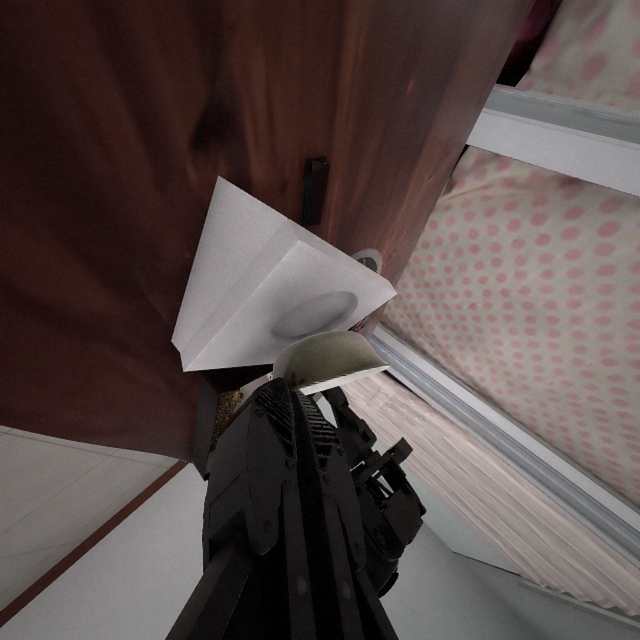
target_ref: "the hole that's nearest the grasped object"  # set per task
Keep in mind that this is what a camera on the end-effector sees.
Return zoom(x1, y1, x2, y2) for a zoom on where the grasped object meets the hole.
zoom(240, 250, 410, 420)
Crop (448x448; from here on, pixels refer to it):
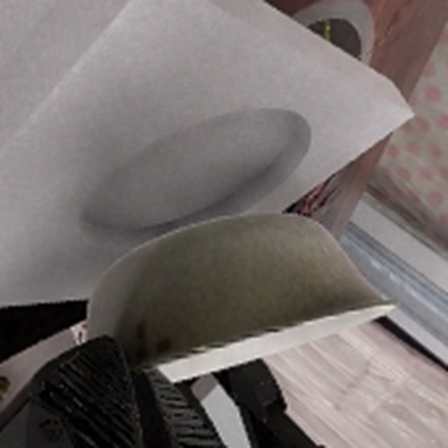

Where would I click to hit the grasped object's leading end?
(202, 241)

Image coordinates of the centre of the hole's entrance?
(199, 188)

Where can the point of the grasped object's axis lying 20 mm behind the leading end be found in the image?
(218, 296)

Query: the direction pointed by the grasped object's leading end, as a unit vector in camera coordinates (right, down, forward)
[-0.27, -0.90, 0.34]

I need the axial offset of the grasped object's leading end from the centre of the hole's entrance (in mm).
15.0

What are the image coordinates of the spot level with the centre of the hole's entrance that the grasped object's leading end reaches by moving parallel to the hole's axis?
(186, 206)

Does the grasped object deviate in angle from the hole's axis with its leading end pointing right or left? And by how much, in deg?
9 deg right

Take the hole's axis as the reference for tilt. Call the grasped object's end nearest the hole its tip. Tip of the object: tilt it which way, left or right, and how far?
9° to the left

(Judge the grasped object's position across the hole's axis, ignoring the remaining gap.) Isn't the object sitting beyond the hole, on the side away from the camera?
Yes

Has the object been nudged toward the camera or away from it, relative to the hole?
Away from it

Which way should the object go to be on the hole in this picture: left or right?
right

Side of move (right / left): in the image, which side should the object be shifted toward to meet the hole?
Right

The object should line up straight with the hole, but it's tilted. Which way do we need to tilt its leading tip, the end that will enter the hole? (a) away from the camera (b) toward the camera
a
